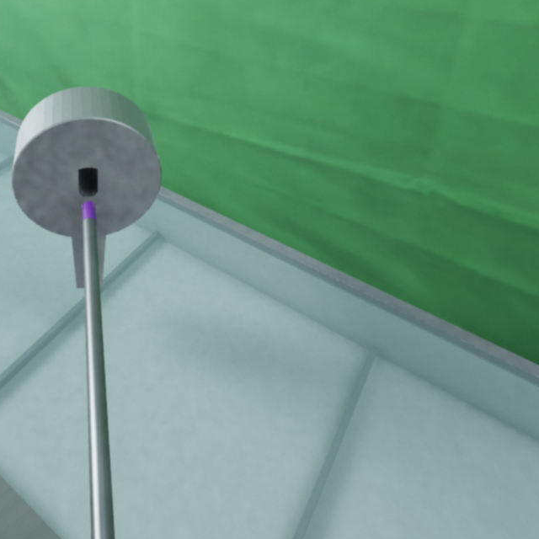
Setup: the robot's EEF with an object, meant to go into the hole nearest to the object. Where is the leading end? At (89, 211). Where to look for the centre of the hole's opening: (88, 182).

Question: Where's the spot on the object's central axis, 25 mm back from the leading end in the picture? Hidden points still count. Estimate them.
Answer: (91, 257)

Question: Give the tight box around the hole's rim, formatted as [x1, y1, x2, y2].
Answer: [78, 167, 97, 196]

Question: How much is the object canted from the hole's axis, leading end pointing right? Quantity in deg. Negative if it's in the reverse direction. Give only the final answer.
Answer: 1

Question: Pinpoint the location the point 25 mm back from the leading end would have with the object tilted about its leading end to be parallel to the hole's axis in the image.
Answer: (92, 257)

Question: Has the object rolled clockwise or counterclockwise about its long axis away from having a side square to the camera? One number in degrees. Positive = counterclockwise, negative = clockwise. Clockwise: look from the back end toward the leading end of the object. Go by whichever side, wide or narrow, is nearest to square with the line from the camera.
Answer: 4

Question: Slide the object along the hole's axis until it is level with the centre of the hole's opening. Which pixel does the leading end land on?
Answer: (88, 192)

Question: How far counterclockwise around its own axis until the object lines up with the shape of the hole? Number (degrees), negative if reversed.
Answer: -5

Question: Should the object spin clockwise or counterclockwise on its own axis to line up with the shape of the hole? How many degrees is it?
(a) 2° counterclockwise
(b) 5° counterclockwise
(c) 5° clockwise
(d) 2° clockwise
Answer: c

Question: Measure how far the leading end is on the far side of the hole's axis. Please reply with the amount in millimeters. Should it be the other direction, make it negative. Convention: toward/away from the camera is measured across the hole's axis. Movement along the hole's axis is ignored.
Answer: 5.4

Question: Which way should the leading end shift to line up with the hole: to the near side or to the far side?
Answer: near side

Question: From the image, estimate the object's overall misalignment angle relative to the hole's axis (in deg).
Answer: 1
